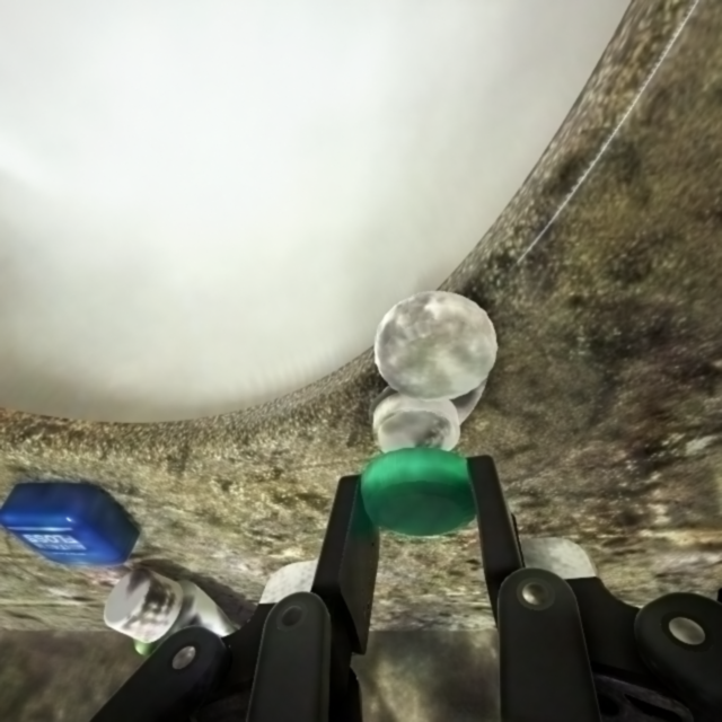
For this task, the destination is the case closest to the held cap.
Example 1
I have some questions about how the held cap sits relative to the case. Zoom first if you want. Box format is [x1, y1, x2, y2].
[320, 360, 510, 550]
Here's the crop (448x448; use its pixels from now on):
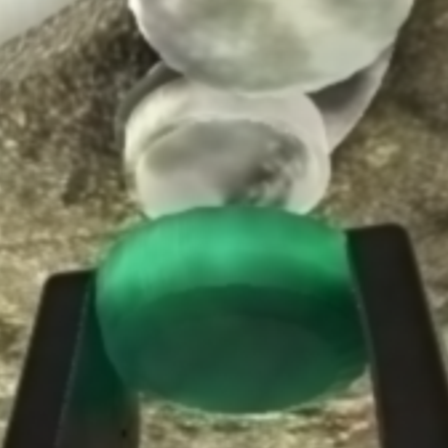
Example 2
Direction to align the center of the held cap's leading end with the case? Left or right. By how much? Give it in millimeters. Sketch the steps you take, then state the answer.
Leading end at (233, 284), case at (226, 180)
Gap along the axis ≈ 18.0 mm
Pushed straight on, it lands at (224, 162)
Its miss has a component of 0.8 px left
Scale that way ≈ 7.73 px/mm
Offset = 0.8 / 7.73 = 0.1 mm
So: right, 0.1 mm
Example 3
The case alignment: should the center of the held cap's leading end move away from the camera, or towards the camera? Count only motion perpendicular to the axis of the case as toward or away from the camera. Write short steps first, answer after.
Leading end at (233, 284), case at (226, 180)
Gap along the axis ≈ 18.0 mm
Pushed straight on, it lands at (224, 162)
Its miss has a component of 17.5 px towards the camera
Scale that way ≈ 4.76 px/mm
Offset = 17.5 / 4.76 = 3.7 mm
So: away
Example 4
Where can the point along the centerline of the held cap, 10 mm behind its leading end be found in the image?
(237, 365)
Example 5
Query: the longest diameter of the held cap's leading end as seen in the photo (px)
278 px
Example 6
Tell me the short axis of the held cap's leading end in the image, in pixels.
152 px
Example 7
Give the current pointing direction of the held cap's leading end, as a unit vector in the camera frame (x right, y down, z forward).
[0.06, -0.67, 0.74]
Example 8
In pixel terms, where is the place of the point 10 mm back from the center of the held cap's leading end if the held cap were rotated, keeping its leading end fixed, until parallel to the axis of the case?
(239, 365)
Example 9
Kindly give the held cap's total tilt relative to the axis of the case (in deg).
1 degree
